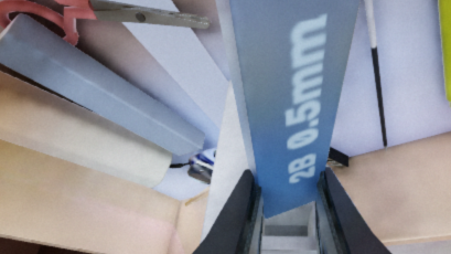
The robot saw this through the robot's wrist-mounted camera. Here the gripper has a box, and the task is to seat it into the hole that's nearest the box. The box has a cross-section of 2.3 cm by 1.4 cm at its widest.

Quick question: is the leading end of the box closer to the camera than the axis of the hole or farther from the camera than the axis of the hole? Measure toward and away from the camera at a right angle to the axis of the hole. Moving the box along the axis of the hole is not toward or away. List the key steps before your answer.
Leading end at [286, 195], hole at [285, 219]
Gap along the axis ≈ 14.6 mm
Pushed straight in, it lands at [286, 208]
Its miss has a component of 11.3 px farther from the camera
Scale that way ≈ 2.16 px/mm
Offset = 11.3 / 2.16 = 5.2 mm
So: farther
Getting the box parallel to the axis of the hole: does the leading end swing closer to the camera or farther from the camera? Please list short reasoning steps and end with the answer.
If it were straight, the box would be seen about 24° from end-on
It's seen about 30° from end-on
Its tail end leans 30 - 24 = 6° farther from the camera, so its leading end points closer to the camera
So: farther
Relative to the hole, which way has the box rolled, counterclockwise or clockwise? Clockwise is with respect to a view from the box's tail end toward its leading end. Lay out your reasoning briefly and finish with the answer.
Across its leading end, its midline runs from [258, 205] to [312, 185]
Matched to the hole, that would run from [257, 194] to [315, 195]
So it's rolled about 24° counterclockwise
So: counterclockwise
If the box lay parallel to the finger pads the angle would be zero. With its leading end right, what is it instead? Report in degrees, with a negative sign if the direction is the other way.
0
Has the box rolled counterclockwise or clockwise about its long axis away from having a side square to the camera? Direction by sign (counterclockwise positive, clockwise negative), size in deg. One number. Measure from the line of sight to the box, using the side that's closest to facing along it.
22
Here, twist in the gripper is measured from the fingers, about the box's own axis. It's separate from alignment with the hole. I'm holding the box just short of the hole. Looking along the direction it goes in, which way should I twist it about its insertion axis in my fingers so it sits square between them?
Clockwise
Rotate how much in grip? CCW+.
-22°
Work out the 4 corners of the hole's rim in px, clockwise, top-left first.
[259, 203], [312, 204], [312, 237], [257, 235]
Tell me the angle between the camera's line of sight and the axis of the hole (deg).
19°
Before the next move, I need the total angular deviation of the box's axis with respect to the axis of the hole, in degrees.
6°
